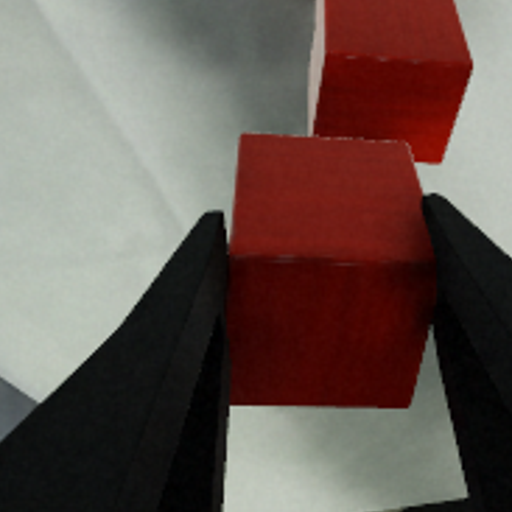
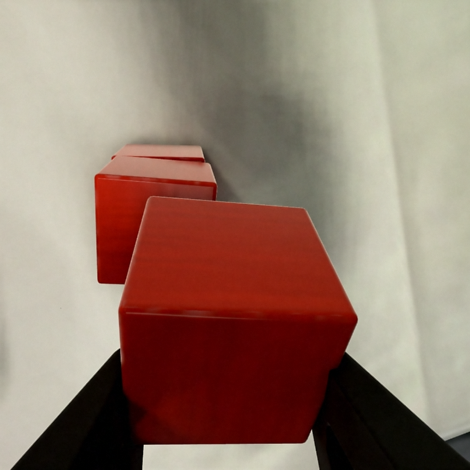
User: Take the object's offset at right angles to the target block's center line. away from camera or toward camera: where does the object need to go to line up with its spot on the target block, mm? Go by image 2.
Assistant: away from camera, 2 mm
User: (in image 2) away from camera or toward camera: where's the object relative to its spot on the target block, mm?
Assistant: toward camera, 2 mm
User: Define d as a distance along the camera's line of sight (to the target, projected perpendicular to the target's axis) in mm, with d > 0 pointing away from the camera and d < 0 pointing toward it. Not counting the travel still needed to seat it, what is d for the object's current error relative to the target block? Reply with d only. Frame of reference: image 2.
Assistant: -2
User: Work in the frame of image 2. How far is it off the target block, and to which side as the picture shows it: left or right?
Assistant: 16 mm to the right
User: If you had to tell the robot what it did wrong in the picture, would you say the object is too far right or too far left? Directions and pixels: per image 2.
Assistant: I'd say it's too far right.
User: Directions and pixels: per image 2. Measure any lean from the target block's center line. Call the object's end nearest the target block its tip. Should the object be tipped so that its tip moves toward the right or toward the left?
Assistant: Its tip should move toward the left.
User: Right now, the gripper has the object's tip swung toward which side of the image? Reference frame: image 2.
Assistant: Right
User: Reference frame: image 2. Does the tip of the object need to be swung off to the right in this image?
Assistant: No.
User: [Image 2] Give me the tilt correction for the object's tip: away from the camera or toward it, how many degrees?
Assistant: Away from the camera, 12°
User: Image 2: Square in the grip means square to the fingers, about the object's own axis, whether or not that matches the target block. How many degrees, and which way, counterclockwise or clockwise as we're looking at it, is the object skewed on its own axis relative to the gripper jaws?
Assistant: 9 degrees clockwise
